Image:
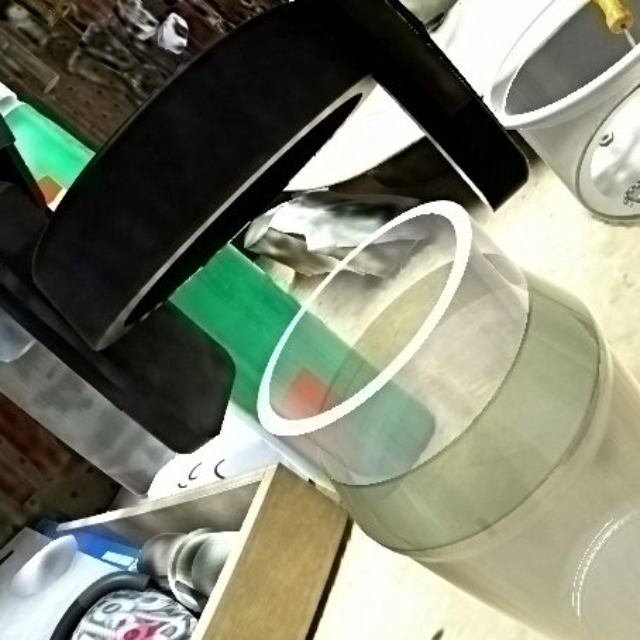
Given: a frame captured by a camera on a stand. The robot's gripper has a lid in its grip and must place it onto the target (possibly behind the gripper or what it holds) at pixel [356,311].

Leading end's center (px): (245, 212)
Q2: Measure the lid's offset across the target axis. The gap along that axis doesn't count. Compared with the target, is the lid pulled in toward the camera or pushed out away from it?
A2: Pulled in
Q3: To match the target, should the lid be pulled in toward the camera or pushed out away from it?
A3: Pushed out
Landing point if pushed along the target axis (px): (363, 316)
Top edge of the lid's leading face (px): (384, 76)
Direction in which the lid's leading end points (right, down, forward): [0.69, 0.72, -0.08]
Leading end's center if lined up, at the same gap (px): (242, 211)
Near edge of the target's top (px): (410, 360)
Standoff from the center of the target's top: 0.021 m
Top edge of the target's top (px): (450, 199)
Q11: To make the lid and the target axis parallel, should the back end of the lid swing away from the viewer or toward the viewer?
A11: Toward
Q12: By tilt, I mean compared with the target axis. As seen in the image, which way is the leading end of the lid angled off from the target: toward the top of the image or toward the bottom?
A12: bottom
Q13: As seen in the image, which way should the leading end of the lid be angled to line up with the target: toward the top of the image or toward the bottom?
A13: top
